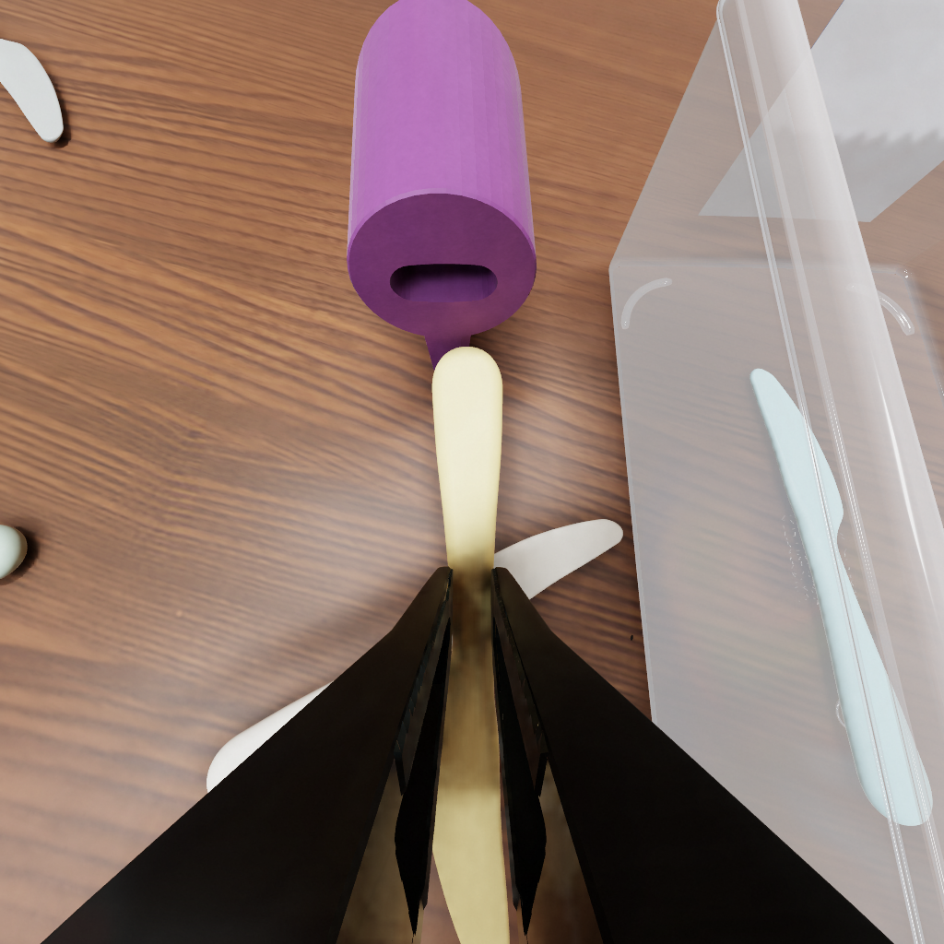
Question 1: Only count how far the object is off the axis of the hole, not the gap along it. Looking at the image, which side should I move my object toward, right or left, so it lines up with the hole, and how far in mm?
Left, 5.7 mm

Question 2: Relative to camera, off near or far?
Far

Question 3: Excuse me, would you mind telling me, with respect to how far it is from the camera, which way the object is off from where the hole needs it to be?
Too far from the camera

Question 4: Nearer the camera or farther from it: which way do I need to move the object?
Nearer the camera.

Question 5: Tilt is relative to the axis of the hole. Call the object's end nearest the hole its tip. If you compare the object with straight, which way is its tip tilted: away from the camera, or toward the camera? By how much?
Toward the camera, 5 degrees

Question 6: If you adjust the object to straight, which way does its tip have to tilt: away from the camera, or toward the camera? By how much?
Away from the camera, 5 degrees

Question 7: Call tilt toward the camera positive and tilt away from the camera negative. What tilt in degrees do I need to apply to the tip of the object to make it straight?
-5°
